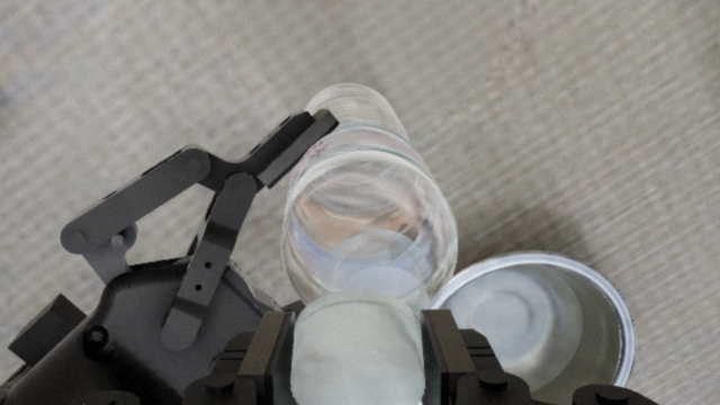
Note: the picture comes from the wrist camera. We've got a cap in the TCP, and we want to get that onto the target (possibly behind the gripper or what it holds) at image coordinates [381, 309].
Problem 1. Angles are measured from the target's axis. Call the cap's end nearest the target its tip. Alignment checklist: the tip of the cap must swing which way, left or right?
left
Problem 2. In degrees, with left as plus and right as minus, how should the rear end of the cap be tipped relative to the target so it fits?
-7°
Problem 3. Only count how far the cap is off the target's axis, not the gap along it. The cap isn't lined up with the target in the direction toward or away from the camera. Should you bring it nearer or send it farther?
Farther
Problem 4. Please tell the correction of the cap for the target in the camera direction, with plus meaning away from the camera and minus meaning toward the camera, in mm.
+2 mm
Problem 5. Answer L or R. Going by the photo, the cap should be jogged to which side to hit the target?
R
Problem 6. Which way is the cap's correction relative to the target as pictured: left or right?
Right
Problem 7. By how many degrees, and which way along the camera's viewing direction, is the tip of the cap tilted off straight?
19° toward the camera
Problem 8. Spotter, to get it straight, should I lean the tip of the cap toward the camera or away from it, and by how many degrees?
Away from the camera, 19°
